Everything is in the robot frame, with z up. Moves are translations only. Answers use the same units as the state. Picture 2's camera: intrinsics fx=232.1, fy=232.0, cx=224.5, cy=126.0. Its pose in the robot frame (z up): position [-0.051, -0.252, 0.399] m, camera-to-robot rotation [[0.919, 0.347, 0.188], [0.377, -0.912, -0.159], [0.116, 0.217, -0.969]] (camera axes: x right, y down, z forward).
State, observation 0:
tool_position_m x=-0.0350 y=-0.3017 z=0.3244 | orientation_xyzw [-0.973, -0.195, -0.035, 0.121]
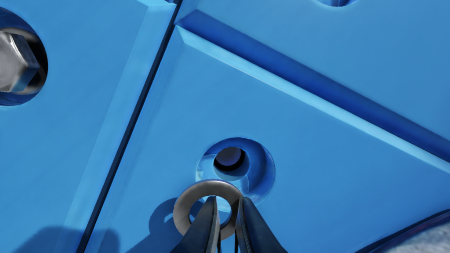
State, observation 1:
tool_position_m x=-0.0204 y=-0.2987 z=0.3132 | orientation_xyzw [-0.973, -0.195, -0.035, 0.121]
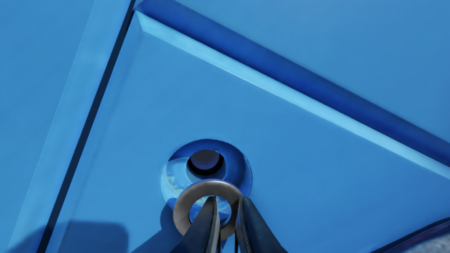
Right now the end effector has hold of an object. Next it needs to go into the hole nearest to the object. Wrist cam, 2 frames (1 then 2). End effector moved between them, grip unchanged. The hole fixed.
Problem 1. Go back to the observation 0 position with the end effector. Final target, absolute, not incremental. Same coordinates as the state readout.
x=-0.0350 y=-0.3017 z=0.3244
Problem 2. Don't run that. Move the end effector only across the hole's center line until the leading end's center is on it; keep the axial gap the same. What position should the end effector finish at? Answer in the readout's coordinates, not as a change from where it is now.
x=-0.0240 y=-0.2909 z=0.3132
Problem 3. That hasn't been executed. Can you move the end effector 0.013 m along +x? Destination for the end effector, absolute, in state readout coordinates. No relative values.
x=-0.0074 y=-0.2987 z=0.3132
